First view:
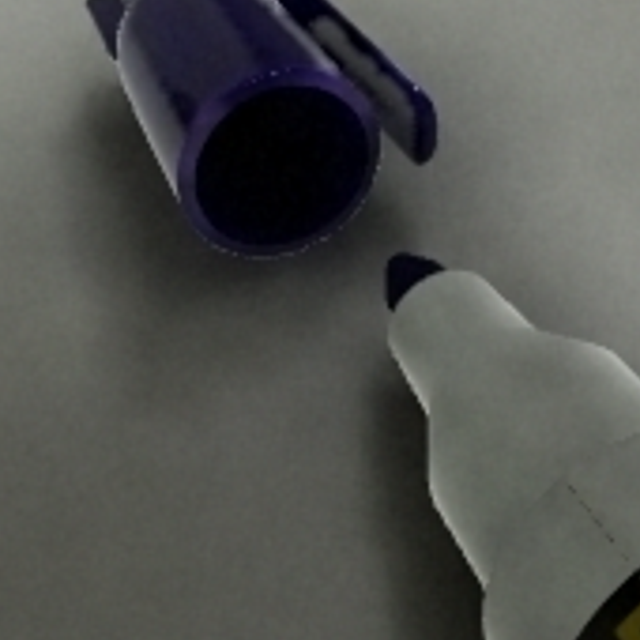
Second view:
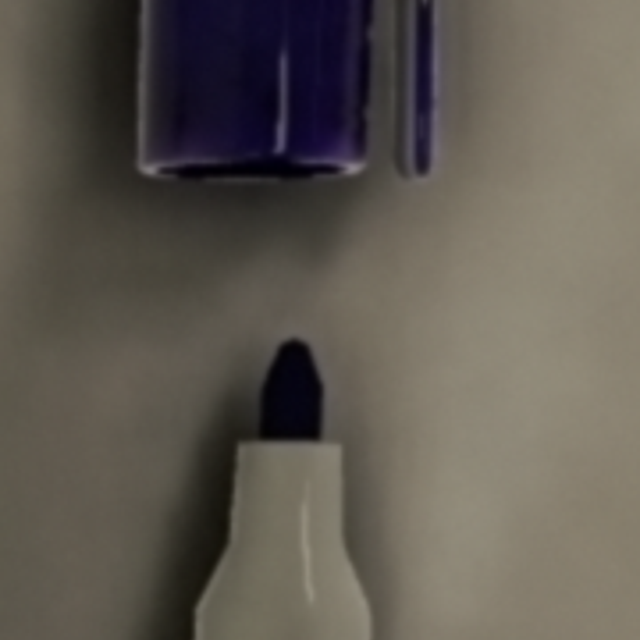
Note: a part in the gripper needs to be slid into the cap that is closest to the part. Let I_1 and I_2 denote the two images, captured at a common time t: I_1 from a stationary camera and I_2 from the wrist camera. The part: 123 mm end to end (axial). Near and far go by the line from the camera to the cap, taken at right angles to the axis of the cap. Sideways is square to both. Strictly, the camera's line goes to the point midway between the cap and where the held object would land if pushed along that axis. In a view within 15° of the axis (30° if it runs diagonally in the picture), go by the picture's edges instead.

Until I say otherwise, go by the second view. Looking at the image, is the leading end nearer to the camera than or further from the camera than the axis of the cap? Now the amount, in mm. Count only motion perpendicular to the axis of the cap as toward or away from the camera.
further, 3.1 mm
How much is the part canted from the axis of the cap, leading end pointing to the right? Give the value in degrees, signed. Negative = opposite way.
0.1
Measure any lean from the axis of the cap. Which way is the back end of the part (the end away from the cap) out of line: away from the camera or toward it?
Toward it
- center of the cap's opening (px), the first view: (283, 168)
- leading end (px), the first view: (396, 262)
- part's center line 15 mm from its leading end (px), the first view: (497, 392)
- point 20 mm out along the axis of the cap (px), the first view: (391, 328)
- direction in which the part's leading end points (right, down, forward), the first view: [-0.39, -0.38, 0.84]
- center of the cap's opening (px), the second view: (250, 169)
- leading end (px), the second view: (294, 337)
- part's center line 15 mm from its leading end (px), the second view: (285, 550)
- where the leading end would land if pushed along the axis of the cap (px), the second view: (300, 173)
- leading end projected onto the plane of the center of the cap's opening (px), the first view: (337, 182)
